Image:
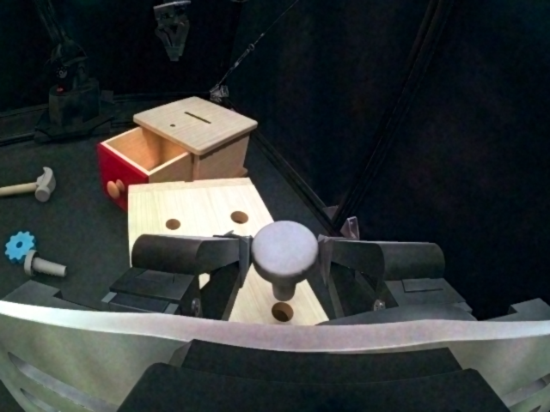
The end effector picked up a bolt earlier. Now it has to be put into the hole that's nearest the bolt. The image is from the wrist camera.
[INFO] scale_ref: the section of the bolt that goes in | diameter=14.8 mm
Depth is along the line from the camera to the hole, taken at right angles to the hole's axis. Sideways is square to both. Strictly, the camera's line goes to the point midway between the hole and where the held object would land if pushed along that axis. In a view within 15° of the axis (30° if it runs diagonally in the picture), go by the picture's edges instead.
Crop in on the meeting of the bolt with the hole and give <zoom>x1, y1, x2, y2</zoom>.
<zoom>240, 220, 360, 340</zoom>
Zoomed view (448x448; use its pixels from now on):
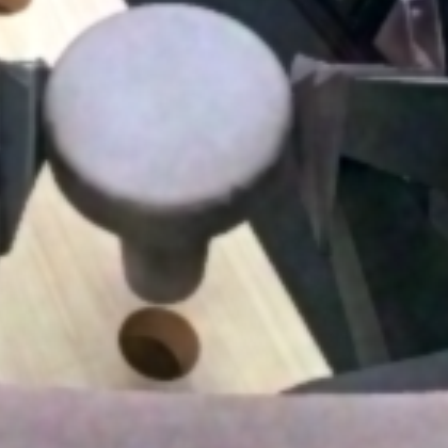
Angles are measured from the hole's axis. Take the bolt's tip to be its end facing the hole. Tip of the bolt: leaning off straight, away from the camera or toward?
Away
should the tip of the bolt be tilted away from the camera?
no
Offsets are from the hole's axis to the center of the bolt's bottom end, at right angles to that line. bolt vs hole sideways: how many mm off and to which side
6 mm, left
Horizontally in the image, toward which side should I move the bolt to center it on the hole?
The right.
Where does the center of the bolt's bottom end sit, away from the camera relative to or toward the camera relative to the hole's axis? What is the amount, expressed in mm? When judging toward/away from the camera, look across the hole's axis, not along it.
Away, 5 mm
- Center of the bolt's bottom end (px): [164, 269]
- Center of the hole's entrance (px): [159, 343]
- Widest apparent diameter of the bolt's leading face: 82 px
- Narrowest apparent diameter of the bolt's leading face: 73 px
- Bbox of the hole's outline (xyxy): [118, 306, 199, 380]
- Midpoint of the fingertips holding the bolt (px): [169, 84]
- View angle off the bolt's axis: 24 deg
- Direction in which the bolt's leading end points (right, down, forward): [0.02, 0.68, 0.74]
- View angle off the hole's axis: 31 deg
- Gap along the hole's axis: 14 mm
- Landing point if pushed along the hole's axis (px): [143, 306]
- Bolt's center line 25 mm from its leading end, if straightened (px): [206, 189]
